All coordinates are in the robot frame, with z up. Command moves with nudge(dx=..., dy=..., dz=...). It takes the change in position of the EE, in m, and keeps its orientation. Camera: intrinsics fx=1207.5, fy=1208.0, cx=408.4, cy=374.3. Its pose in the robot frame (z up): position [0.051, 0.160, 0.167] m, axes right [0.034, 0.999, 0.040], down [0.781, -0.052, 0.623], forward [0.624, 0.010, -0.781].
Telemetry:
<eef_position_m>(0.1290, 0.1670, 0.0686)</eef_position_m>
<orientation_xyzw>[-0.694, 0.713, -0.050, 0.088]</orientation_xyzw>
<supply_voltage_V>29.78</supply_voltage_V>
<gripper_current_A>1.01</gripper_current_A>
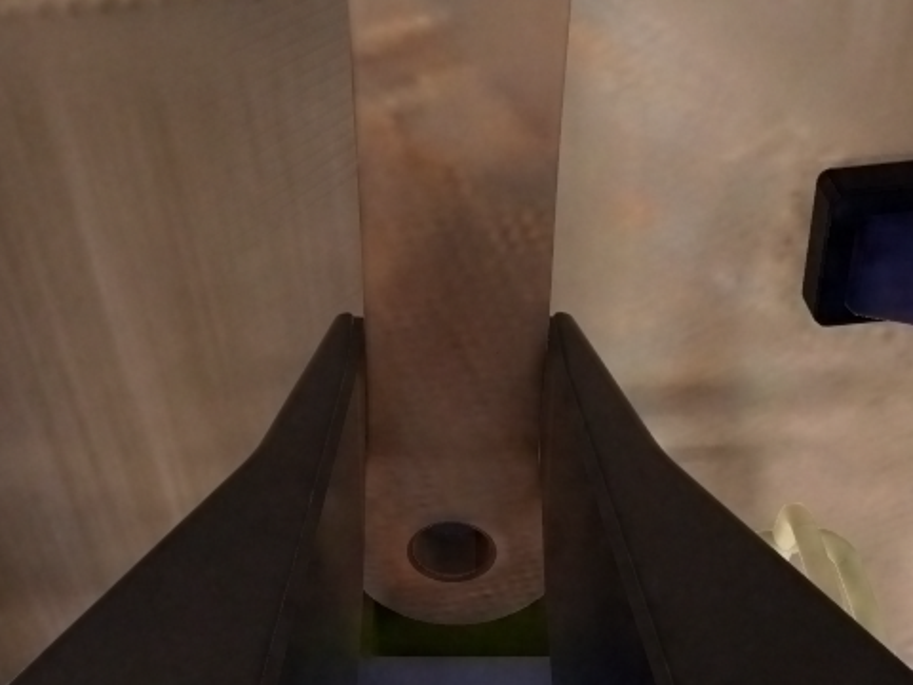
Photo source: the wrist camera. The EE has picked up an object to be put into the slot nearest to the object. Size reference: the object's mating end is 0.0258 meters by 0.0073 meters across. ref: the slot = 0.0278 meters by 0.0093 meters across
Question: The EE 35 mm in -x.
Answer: nudge(dx=-0.0350, dy=0.0000, dz=0.0000)
